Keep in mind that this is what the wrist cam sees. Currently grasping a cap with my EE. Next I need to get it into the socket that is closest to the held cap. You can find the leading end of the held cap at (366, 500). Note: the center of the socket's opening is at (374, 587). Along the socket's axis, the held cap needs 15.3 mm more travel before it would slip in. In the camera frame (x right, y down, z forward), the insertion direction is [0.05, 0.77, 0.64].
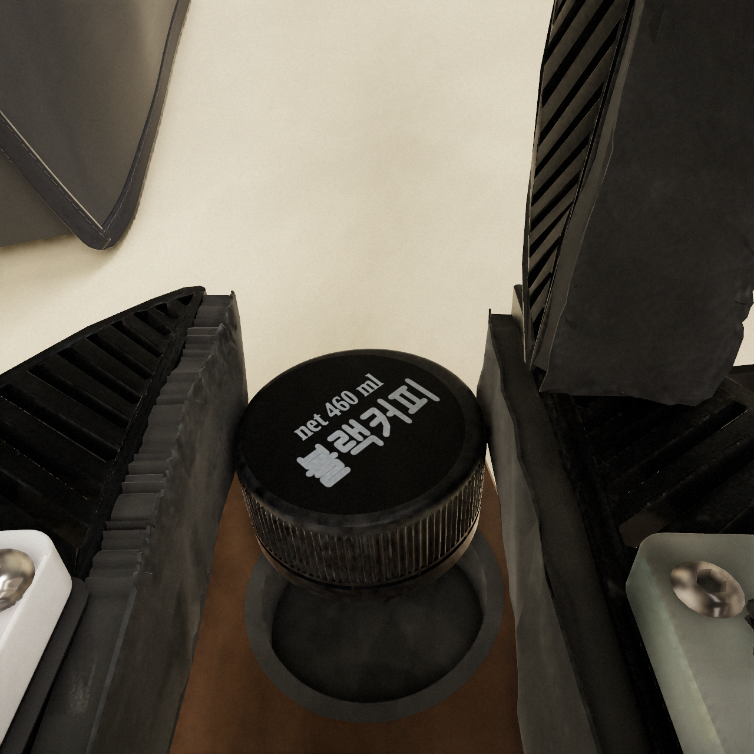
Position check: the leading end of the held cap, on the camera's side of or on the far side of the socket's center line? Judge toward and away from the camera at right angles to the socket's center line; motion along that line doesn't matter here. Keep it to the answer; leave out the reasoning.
Far side
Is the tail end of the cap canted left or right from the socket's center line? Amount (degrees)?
0°
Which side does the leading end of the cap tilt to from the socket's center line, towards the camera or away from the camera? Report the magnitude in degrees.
1° away
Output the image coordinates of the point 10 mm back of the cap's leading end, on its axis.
(364, 462)
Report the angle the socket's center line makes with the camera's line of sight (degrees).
32
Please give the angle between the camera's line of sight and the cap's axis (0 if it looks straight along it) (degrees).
39
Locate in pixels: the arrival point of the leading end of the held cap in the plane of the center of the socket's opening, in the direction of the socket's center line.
(371, 552)
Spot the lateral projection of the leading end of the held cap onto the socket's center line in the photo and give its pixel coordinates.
(370, 536)
